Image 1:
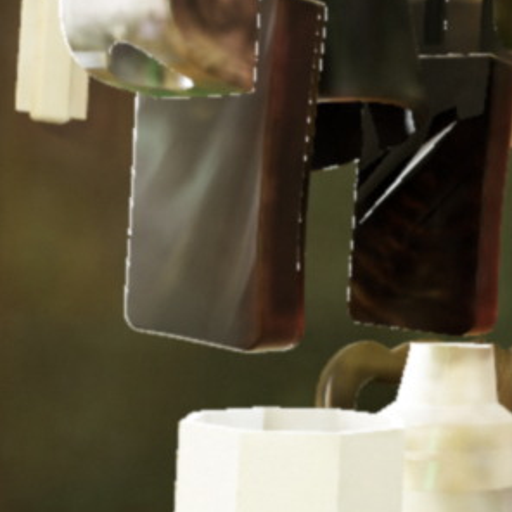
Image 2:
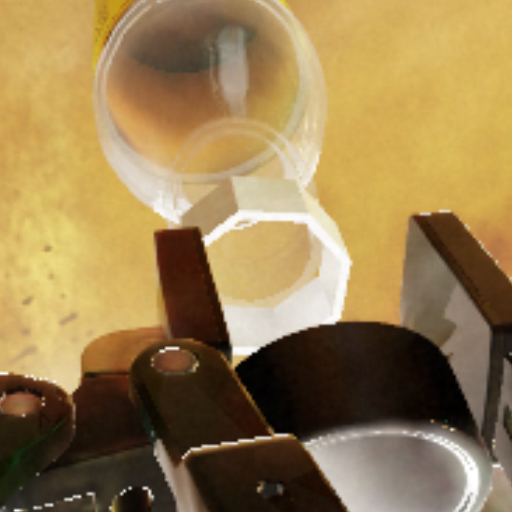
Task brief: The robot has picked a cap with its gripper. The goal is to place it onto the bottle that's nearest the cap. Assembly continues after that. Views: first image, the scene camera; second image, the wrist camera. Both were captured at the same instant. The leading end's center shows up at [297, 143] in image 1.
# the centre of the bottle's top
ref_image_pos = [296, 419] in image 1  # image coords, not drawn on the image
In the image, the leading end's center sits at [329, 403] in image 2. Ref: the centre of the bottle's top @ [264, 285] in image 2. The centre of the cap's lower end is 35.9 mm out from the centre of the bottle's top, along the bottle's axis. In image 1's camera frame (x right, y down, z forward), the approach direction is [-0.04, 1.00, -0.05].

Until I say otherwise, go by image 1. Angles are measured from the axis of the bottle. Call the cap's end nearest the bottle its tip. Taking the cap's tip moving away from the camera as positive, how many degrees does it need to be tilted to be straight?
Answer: 7°
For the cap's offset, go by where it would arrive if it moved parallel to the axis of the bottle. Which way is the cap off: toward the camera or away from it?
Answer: Toward the camera, 4.3 mm.
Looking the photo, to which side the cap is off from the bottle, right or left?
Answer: Left
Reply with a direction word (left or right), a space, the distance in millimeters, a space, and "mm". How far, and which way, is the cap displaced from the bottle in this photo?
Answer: left 1.7 mm
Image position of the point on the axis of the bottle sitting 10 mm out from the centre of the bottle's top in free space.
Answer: [300, 343]
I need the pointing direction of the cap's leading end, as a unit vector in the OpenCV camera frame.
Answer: [0.20, 0.97, -0.13]
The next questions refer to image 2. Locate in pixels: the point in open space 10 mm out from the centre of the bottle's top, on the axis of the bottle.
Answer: [272, 316]
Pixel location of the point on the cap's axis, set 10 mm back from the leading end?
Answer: [345, 461]
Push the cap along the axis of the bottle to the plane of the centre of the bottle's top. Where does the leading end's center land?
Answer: [290, 276]
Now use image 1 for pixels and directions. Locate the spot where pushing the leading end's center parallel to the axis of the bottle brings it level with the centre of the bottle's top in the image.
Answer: [283, 423]
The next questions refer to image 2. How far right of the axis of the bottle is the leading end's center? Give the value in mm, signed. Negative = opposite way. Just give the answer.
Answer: 4.7
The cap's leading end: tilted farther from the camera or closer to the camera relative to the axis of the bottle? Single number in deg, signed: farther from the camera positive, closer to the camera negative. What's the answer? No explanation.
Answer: -15
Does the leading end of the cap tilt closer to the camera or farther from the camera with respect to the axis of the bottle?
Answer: closer
